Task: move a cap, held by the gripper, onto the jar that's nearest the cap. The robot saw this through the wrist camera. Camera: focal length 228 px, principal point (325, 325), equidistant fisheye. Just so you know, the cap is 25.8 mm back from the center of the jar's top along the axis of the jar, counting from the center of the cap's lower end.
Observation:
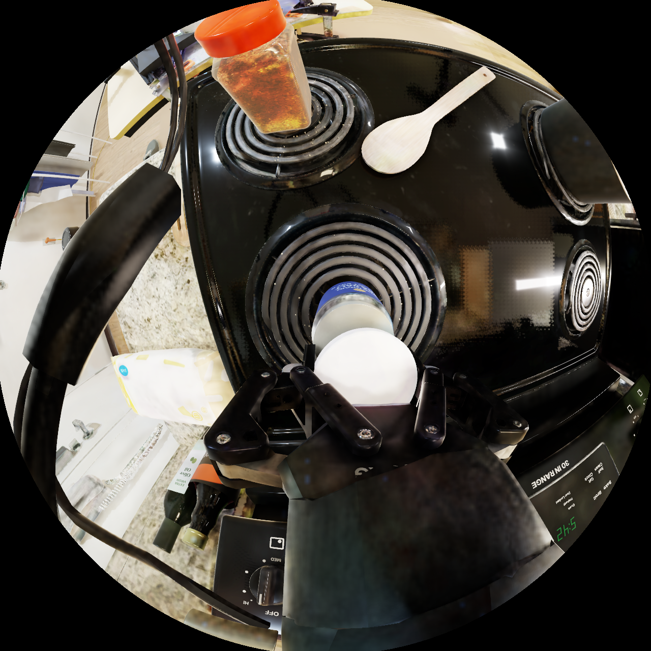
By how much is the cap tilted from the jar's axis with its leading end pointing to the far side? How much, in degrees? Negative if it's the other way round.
12

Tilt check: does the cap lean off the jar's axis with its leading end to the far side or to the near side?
far side

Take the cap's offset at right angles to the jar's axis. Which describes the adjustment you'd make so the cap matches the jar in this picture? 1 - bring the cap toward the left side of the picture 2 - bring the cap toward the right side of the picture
1

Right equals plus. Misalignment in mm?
1.4 mm

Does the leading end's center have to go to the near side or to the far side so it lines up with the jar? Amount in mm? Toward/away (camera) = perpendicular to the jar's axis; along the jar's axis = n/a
near side, 14.3 mm

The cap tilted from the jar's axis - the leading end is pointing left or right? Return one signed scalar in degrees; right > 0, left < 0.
-8

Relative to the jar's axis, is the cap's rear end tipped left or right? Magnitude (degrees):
right, 8°
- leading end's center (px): (363, 379)
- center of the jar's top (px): (354, 343)
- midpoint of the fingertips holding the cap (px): (356, 354)
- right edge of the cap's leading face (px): (411, 365)
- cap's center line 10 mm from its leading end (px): (367, 384)
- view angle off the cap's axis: 22°
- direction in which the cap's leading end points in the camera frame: [-0.04, -0.09, 0.99]
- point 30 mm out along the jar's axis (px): (358, 363)
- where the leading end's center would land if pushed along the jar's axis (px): (359, 360)
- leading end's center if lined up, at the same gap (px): (357, 360)
